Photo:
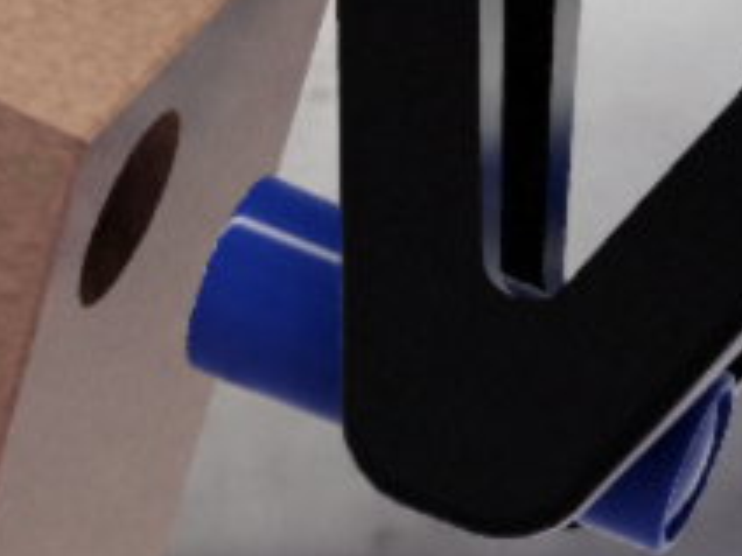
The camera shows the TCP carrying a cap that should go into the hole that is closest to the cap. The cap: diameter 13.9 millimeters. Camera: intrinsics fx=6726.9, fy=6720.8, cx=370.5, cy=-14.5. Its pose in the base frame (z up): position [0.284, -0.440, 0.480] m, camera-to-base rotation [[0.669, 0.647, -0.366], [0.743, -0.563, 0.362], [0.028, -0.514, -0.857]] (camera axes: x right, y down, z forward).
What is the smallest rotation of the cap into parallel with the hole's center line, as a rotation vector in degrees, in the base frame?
[-1, 2, -1]

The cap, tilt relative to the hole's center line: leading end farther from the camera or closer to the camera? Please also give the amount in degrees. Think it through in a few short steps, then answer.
If it were straight, the cap would be seen about 78° from end-on
It's seen about 76° from end-on
Its back end leans 78 - 76 = 2° closer to the camera, so its leading end points farther from the camera
Answer: 2° farther

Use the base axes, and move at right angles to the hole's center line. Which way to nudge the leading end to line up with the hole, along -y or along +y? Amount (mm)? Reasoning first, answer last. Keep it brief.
Move down in the image ≈ -1.0 mm, along [0.32, -0.84, -0.44]
Move farther from the camera ≈ 1.6 mm, along [-0.16, 0.41, -0.90]
y: -1.0 × -0.84 + 1.6 × 0.41 = 1.5 mm
Answer: 1.5 mm +y

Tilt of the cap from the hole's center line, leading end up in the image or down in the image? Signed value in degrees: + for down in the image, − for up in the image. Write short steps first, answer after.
Leading end at (231, 271)
30 mm back along its center line: (641, 442)
If it were straight, that would be at (636, 458)
The difference has a component of 17.1 px up in the image
At about 15.26 px/mm, that's 17.1 / 15.26 = 1.1 mm
Its back end leans asin(1.1 / 30) = 2° that way, so its leading end points down in the image
Answer: 2

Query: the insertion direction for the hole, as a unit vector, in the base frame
[-0.93, -0.36, 0.00]

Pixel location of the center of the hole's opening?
(129, 208)

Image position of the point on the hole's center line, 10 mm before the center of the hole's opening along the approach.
(262, 269)

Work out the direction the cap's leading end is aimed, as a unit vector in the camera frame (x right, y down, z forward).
[-0.90, -0.36, 0.24]

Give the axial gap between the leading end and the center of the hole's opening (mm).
8.5

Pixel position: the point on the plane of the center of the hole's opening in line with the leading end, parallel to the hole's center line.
(118, 219)
